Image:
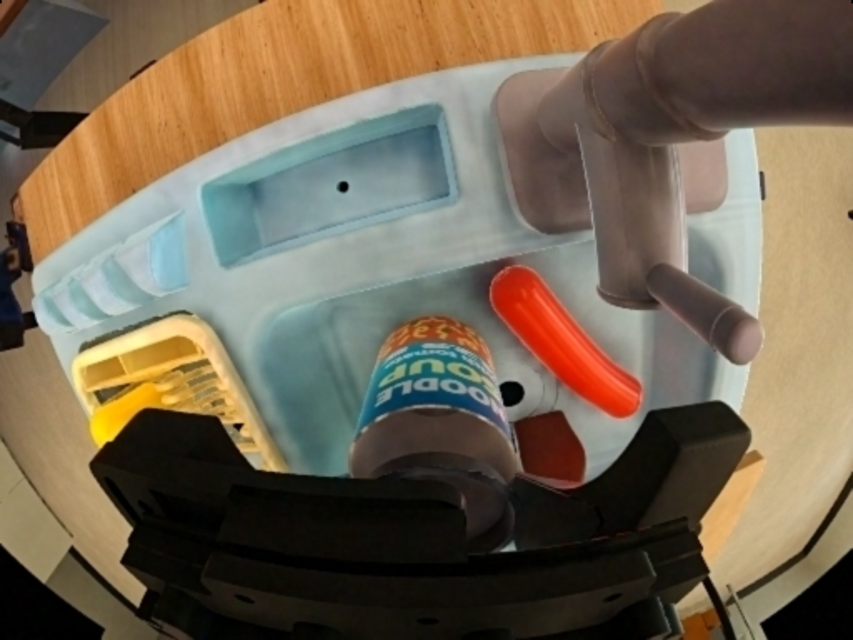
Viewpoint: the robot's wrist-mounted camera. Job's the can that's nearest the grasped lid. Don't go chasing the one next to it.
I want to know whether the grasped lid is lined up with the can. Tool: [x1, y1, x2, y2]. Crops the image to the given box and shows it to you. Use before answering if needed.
[270, 330, 530, 590]
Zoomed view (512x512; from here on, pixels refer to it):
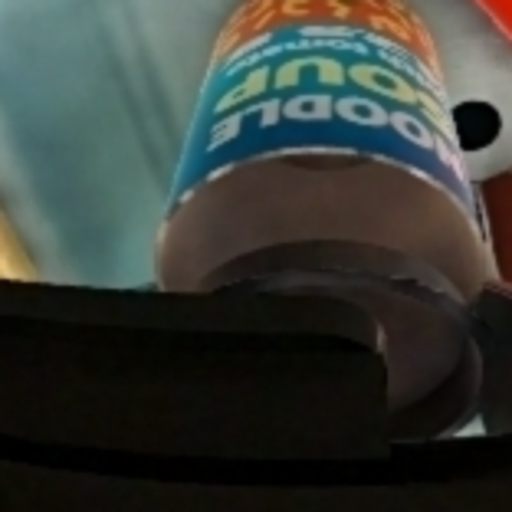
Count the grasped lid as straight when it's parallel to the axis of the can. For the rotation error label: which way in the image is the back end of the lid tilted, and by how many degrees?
Right, 2°
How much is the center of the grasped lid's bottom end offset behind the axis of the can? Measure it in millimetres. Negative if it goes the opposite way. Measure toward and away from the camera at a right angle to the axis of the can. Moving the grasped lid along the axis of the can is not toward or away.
17
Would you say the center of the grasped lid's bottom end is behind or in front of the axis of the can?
behind
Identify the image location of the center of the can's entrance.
[319, 281]
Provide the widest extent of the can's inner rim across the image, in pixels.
321
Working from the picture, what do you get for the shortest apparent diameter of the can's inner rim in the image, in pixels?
224
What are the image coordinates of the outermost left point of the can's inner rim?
[159, 274]
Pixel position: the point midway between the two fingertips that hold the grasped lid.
[316, 294]
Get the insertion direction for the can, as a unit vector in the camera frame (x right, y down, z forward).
[0.03, -0.36, 0.93]
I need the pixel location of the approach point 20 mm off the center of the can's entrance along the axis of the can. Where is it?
[317, 364]
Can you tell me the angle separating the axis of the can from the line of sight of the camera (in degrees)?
45
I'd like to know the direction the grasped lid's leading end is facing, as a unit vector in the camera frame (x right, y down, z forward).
[0.00, -0.37, 0.93]
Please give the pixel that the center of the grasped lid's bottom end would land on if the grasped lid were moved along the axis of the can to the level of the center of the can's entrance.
[322, 340]
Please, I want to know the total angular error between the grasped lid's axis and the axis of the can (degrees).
2
